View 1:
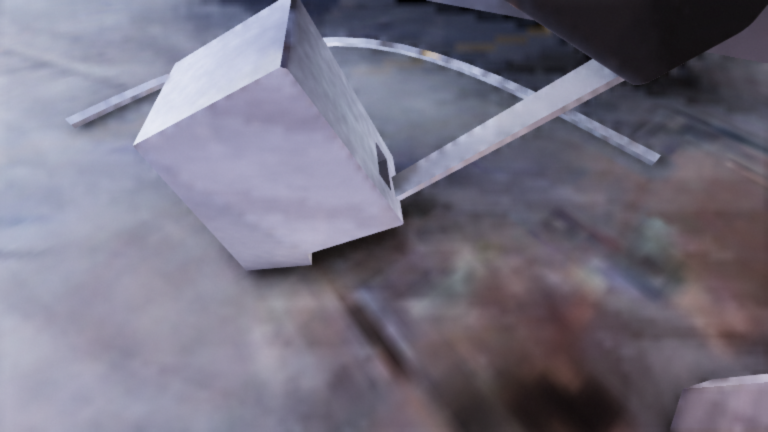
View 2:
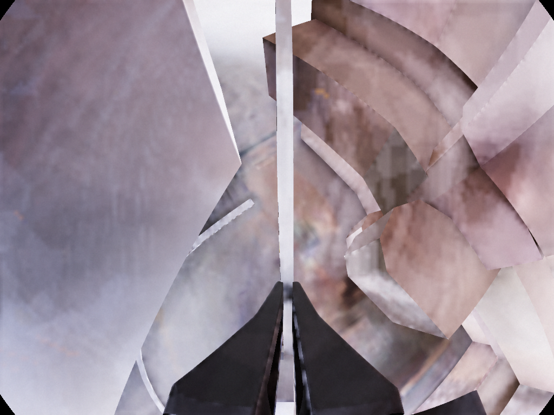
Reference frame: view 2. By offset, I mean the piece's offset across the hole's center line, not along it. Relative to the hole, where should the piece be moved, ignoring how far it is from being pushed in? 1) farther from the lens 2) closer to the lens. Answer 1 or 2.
1
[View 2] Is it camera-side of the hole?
Yes.
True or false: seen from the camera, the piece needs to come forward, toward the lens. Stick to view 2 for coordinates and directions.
False
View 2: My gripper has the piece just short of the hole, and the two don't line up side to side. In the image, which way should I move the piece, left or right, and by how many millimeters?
Left, 9.2 mm
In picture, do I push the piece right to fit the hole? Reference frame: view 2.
No
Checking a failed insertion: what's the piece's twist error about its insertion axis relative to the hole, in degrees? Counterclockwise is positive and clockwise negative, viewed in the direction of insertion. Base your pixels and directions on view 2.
6°
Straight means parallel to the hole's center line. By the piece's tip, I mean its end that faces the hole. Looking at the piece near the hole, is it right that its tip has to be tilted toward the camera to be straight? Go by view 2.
Yes
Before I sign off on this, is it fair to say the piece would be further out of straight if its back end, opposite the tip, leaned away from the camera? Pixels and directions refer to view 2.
No
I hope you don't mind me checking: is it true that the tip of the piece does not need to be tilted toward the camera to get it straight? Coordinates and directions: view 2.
No
